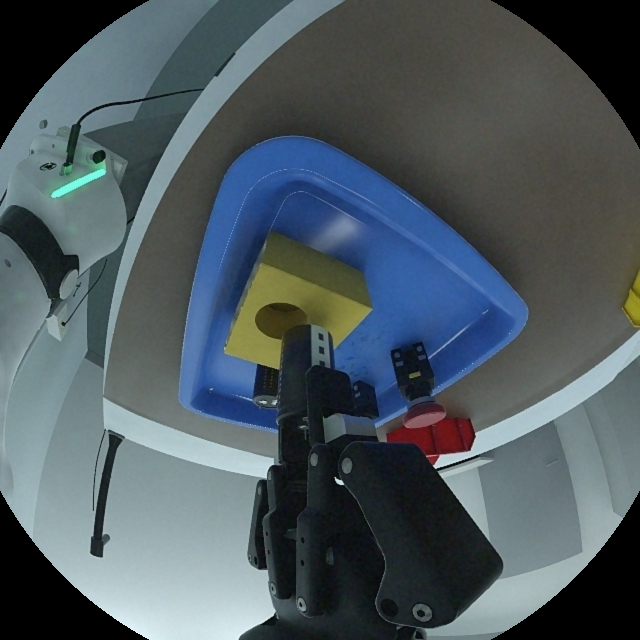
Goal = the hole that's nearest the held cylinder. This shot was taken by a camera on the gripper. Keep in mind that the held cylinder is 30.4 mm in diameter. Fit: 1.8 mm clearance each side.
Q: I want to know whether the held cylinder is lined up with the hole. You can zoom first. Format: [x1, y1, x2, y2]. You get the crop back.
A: [180, 250, 410, 480]
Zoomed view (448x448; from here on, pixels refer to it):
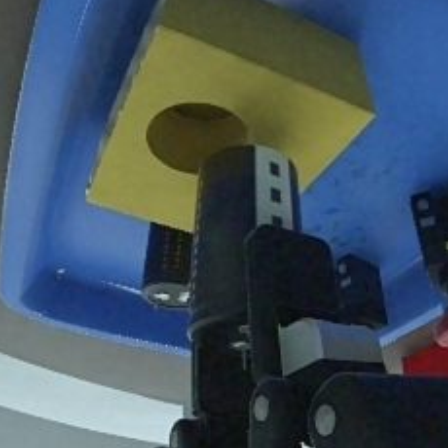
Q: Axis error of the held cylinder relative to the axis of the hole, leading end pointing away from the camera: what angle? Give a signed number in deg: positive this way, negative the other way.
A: 0
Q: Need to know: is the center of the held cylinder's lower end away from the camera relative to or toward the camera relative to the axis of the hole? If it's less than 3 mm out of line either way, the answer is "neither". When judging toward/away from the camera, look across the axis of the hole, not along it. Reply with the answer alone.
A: neither
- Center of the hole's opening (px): (198, 141)
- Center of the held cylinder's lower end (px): (247, 176)
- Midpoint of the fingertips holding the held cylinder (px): (254, 266)
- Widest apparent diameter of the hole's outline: 106 px
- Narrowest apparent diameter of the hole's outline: 72 px
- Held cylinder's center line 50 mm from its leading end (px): (248, 332)
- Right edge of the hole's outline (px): (251, 144)
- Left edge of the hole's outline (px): (146, 138)
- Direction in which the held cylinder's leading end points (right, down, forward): [-0.03, -0.72, 0.69]
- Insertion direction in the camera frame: [-0.03, -0.73, 0.69]
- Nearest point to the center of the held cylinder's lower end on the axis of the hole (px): (195, 171)
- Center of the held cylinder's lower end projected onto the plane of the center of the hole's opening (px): (248, 146)
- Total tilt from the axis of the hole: 0 deg
